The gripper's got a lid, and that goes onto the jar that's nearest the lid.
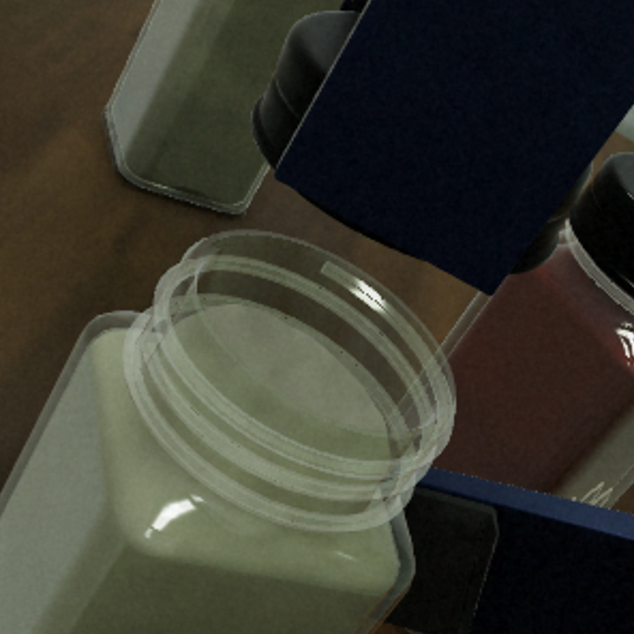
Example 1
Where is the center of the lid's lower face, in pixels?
(404, 179)

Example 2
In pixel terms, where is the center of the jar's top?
(325, 327)

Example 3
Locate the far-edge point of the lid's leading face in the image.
(436, 130)

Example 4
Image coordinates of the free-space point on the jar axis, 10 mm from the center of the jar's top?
(369, 260)

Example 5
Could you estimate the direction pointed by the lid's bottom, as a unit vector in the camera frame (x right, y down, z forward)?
[-0.37, 0.76, 0.54]

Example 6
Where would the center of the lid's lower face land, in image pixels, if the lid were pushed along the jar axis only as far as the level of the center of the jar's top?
(363, 243)

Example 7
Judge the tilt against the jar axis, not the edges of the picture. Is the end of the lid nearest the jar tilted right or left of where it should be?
right

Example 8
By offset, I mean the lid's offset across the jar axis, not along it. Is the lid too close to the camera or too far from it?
Too far

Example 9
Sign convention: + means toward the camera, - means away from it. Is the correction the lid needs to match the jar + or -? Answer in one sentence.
The correction is +.
